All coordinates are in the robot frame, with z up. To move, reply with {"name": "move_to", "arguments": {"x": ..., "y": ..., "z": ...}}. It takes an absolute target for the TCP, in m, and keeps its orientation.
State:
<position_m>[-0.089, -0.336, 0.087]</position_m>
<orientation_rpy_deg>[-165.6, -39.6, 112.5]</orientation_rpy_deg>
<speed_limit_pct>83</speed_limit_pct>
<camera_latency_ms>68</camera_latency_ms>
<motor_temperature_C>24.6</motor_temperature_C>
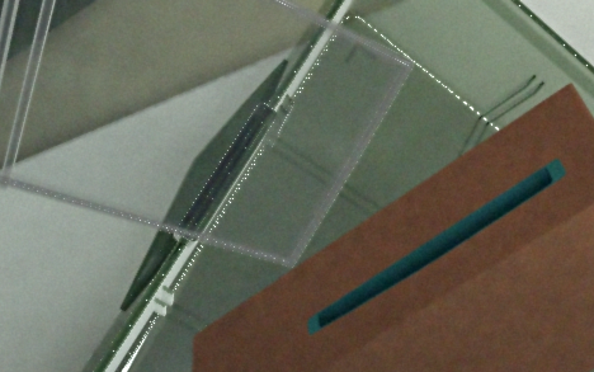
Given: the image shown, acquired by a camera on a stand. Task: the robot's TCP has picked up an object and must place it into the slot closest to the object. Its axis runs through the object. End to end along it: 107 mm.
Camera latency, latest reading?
68 ms
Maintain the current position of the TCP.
{"name": "move_to", "arguments": {"x": -0.089, "y": -0.336, "z": 0.087}}
